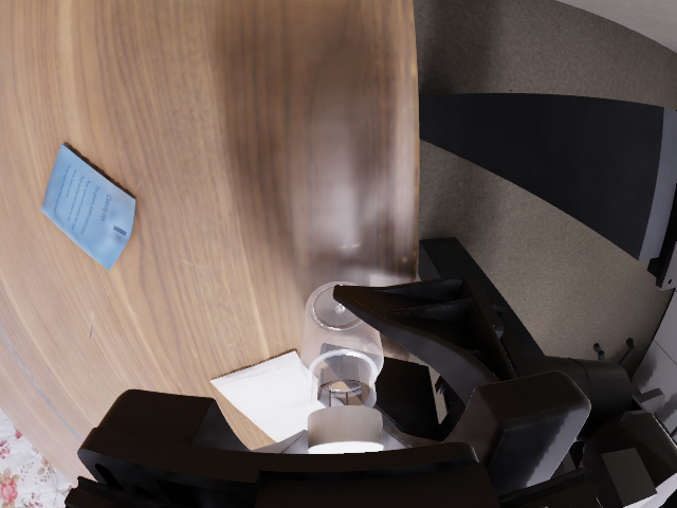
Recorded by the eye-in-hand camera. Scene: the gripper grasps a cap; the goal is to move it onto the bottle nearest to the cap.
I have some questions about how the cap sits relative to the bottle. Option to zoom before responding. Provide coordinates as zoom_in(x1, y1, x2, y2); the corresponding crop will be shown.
zoom_in(280, 340, 390, 450)
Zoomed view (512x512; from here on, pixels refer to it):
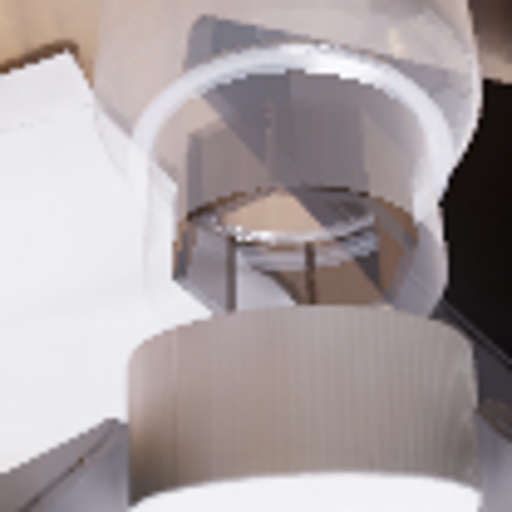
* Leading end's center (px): (299, 366)
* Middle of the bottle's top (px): (293, 264)
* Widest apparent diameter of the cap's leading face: 346 px
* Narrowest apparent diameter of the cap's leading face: 111 px
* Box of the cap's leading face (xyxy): [125, 304, 470, 416]
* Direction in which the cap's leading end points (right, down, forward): [-0.03, -0.66, 0.75]
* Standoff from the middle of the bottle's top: 6 mm
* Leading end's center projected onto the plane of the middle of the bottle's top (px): (297, 320)
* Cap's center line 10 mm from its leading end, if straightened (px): (302, 441)
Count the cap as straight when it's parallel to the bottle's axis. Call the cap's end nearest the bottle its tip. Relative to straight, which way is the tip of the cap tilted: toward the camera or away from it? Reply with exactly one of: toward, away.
toward
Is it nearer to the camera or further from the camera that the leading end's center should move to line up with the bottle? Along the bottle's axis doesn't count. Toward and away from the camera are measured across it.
Nearer
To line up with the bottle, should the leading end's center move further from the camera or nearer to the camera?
Nearer
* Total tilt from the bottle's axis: 16°
